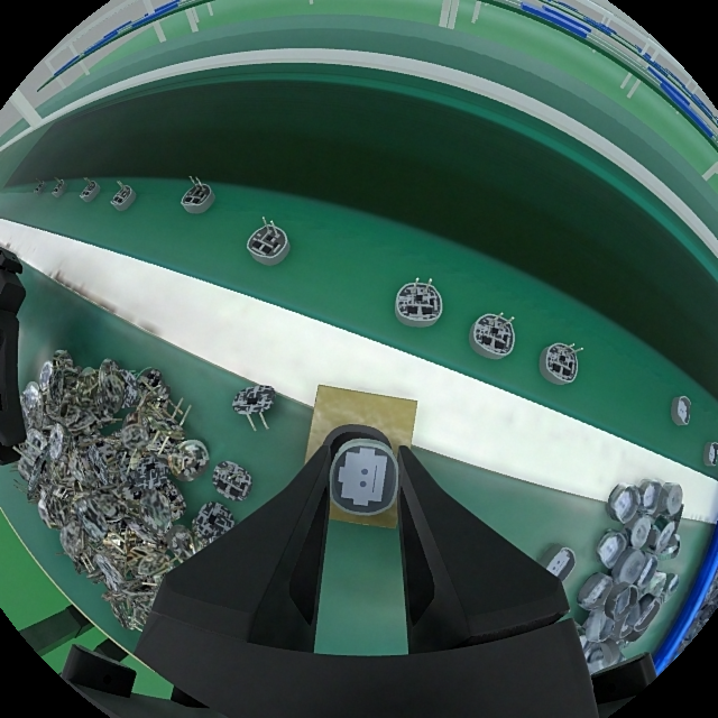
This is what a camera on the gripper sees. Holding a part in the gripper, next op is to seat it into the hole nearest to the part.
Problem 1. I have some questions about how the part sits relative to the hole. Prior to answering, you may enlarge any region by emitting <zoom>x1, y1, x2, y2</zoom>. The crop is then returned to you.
<zoom>280, 390, 440, 550</zoom>
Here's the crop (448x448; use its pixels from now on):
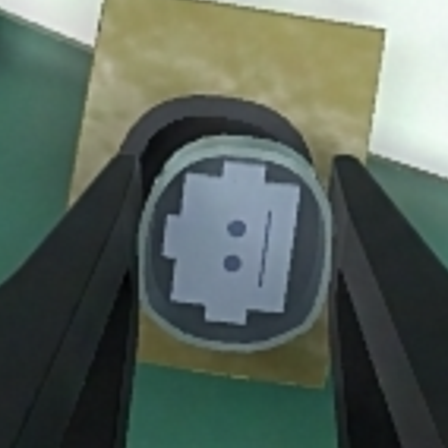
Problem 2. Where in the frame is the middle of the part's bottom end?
(235, 233)
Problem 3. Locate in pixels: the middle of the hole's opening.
(211, 211)
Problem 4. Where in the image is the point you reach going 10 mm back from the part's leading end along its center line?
(234, 254)
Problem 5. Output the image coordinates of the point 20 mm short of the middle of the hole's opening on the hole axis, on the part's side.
(208, 228)
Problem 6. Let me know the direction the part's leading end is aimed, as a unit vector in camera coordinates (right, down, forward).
[0.02, 0.10, 0.99]
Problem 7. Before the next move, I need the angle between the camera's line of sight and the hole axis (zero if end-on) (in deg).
8°
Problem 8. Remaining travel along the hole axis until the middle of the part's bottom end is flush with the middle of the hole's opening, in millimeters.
Hard to tell from nearly end-on: probably 15 to 31 mm. A look from the side would help.
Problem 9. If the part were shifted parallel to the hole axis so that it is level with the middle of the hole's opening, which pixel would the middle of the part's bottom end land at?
(233, 211)
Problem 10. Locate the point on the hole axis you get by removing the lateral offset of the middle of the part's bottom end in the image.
(208, 233)
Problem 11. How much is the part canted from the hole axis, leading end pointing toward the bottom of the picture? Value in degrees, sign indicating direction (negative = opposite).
-7
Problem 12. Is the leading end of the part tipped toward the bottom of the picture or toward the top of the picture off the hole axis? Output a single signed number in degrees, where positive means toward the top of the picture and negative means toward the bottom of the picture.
7
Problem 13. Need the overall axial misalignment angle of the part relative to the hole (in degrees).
7°
